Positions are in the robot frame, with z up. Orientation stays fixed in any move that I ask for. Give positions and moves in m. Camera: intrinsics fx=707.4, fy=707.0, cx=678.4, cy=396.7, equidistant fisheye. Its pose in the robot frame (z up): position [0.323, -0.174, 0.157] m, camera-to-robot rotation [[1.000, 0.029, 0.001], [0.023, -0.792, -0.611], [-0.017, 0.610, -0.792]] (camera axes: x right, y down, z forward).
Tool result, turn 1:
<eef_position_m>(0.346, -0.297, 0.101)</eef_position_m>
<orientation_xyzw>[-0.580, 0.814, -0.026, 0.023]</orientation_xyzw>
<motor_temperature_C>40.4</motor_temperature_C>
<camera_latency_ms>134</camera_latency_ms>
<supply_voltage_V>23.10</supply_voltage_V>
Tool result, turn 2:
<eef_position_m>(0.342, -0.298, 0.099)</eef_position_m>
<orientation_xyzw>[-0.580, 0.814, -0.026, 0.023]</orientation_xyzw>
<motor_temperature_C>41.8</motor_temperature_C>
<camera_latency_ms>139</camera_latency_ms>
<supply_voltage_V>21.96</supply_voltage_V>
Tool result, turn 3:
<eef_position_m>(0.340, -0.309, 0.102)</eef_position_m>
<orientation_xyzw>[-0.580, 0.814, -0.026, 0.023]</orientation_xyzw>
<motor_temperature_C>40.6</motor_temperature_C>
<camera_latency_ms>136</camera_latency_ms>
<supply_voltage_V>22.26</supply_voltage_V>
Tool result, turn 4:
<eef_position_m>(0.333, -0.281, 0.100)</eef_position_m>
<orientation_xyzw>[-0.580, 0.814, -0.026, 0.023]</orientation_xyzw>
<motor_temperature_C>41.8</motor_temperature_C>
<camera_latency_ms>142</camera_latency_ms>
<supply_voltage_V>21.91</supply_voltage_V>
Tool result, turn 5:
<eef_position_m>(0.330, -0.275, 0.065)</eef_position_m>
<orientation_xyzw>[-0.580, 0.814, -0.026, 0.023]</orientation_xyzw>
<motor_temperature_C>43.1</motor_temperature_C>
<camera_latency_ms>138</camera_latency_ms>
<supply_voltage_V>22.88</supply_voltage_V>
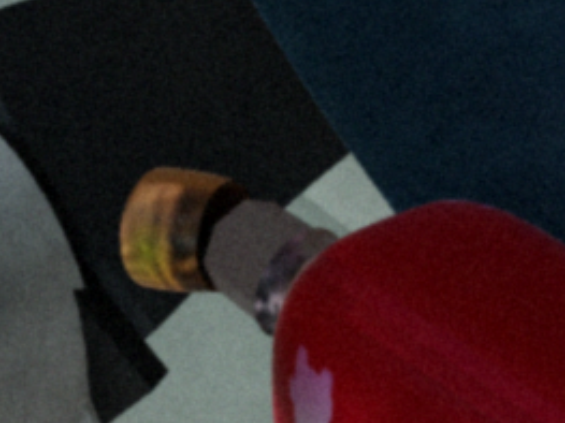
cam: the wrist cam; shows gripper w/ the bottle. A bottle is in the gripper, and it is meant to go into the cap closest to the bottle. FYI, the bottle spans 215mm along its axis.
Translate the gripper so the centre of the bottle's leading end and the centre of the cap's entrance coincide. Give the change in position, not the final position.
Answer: (-0.006, 0.002, -0.001)
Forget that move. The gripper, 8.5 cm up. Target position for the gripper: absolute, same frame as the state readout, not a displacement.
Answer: (0.330, -0.275, 0.150)
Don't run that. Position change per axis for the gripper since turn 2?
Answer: (-0.012, 0.023, -0.034)
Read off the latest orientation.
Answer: [-0.580, 0.814, -0.026, 0.023]
